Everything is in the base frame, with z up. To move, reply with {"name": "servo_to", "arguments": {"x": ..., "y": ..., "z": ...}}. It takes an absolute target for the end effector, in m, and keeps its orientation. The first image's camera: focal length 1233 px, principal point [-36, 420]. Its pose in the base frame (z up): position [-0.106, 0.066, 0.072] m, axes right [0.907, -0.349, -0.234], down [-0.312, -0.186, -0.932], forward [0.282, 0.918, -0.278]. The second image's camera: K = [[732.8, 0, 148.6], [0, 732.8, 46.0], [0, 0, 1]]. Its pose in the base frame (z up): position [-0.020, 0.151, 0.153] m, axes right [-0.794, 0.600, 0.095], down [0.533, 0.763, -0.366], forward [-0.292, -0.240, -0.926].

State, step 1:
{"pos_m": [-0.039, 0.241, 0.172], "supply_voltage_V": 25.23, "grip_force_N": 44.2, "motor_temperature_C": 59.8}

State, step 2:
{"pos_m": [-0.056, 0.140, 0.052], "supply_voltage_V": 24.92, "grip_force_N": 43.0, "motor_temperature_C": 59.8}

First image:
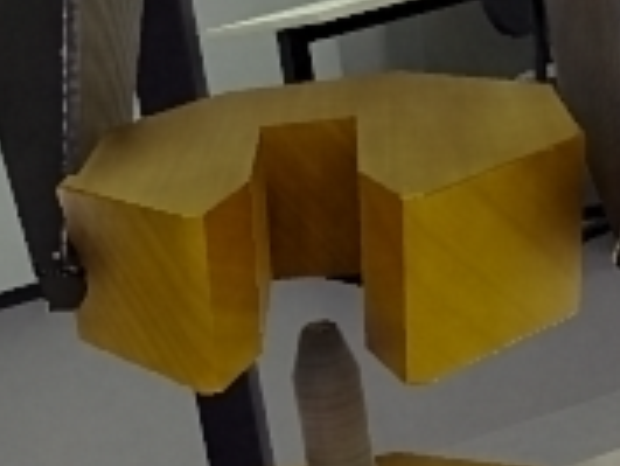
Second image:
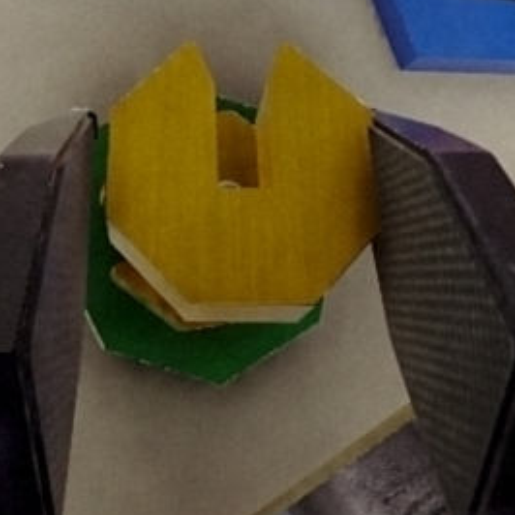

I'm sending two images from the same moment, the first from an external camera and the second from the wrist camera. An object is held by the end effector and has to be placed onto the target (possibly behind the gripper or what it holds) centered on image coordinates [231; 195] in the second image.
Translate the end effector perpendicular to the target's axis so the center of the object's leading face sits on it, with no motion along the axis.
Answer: {"name": "servo_to", "arguments": {"x": -0.056, "y": 0.140, "z": 0.052}}

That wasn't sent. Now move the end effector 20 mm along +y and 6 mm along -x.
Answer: {"name": "servo_to", "arguments": {"x": -0.062, "y": 0.160, "z": 0.052}}

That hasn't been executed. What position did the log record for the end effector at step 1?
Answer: [-0.039, 0.241, 0.172]
